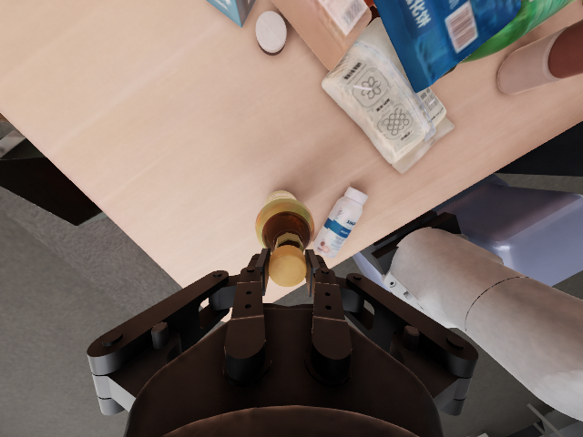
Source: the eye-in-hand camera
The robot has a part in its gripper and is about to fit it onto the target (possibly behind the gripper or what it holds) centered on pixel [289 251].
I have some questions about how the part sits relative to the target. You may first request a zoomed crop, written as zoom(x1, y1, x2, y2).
zoom(240, 210, 340, 310)
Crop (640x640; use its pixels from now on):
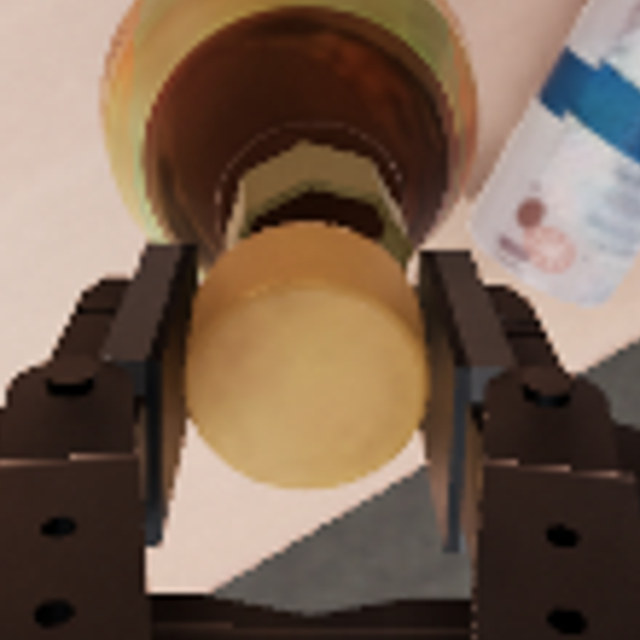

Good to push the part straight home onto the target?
No. Swing the part's back end 3.8° right, pivoting on its leading end. Shift the part 3.1 mm right and 7.1 mm to the near side. Then slide it straight on.
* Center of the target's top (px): [320, 264]
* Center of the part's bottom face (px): [306, 322]
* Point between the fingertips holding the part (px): [307, 332]
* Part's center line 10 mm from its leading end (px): [306, 364]
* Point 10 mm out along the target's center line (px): [327, 301]
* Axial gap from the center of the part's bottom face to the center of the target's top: 2.3 mm
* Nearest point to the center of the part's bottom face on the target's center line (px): [322, 272]
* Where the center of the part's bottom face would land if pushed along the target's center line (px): [305, 314]
